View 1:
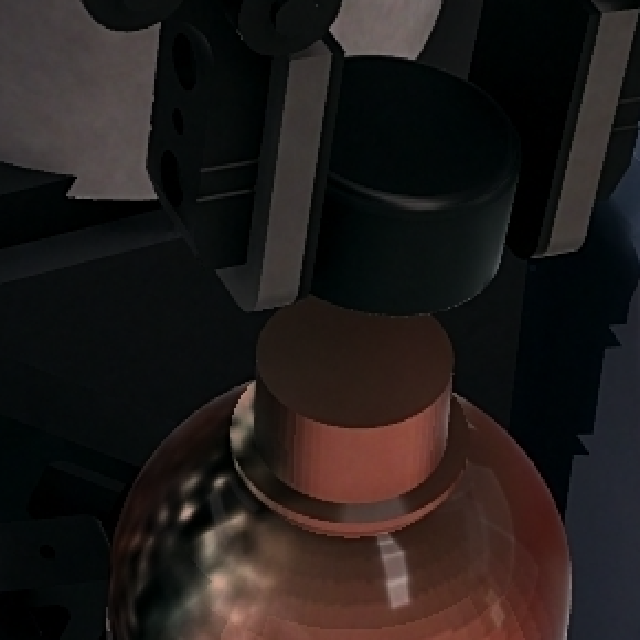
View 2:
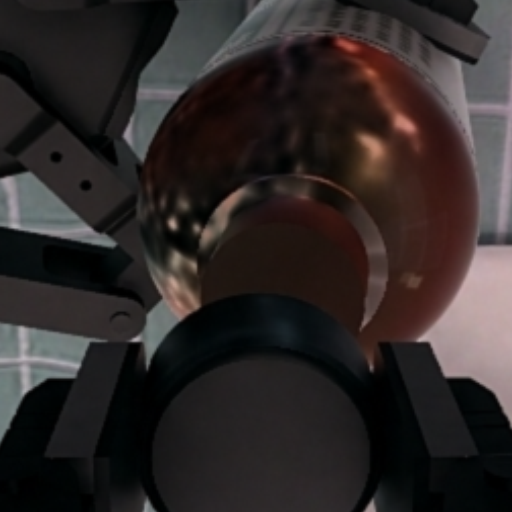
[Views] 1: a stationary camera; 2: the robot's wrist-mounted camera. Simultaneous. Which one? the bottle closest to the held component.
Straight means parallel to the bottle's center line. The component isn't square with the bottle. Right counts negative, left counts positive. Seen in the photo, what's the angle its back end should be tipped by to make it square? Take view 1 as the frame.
6°

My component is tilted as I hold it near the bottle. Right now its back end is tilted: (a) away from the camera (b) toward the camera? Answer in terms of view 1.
a

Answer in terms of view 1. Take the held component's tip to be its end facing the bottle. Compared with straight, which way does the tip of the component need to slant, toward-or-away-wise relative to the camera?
Away from the camera

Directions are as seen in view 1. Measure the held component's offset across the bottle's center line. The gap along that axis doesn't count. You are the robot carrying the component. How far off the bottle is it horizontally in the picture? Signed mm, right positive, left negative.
+1.5 mm

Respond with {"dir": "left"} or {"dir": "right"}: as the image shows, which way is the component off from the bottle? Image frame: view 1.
{"dir": "right"}

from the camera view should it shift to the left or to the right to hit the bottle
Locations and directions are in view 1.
to the left

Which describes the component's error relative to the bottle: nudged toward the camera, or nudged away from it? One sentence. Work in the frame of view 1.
It's nudged toward the camera.

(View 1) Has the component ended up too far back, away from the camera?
No
